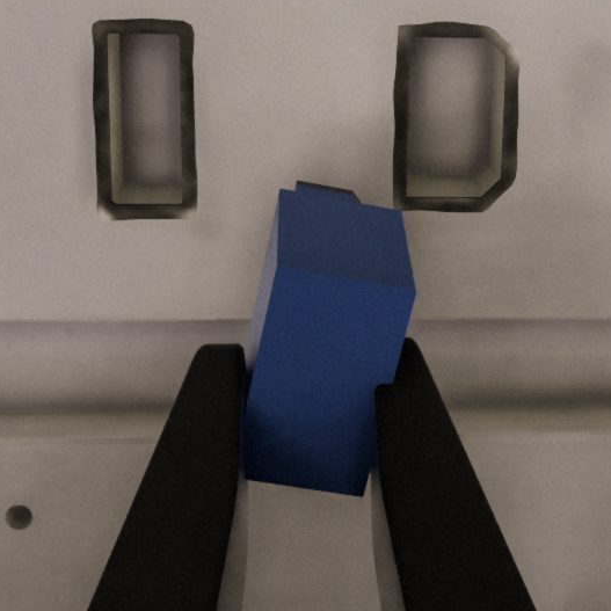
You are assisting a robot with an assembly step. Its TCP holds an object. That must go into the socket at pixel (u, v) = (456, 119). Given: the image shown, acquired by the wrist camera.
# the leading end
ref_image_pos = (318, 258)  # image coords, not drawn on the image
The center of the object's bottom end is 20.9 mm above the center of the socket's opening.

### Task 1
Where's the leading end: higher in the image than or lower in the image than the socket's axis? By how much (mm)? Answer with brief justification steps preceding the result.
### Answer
Leading end at (318, 258), socket at (456, 119)
Gap along the axis ≈ 20.9 mm
Pushed straight in, it lands at (317, 204)
Its miss has a component of 82.4 px down in the image
Scale that way ≈ 8.07 px/mm
Offset = 82.4 / 8.07 = 10.2 mm
Answer: Lower, 10.2 mm

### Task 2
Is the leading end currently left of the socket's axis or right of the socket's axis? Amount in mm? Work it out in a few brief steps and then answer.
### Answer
Leading end at (318, 258), socket at (456, 119)
Gap along the axis ≈ 20.9 mm
Pushed straight in, it lands at (317, 204)
Its miss has a component of 139.8 px left
Scale that way ≈ 8.31 px/mm
Offset = 139.8 / 8.31 = 16.8 mm
Answer: Left, 16.8 mm

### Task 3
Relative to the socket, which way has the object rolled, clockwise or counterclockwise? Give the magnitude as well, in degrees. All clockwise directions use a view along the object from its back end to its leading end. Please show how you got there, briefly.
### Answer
Across its leading end, its midline runs from (281, 252) to (355, 265)
Matched to the socket, that would run from (280, 259) to (356, 258)
So it's rolled about 11° clockwise
Answer: Clockwise, 11°

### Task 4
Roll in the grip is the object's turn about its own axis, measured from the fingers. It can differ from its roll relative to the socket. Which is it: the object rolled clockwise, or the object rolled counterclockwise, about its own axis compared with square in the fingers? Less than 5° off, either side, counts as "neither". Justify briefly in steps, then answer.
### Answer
Across its leading end, its midline runs from (281, 252) to (355, 265)
Square in the fingers, that would run from (280, 259) to (356, 258)
So it's rolled about 12° clockwise
Answer: Clockwise

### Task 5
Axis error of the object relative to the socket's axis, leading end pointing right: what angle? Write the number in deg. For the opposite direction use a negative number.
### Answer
0

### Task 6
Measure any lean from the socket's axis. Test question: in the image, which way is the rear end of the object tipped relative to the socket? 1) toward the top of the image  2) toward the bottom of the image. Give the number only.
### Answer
2

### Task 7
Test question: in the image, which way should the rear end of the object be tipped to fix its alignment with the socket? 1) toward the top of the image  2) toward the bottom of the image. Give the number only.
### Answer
1
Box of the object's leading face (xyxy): [267, 180, 365, 329]
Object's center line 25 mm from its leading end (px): (321, 380)
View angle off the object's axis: 25°
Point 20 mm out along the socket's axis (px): (477, 159)
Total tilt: 7°
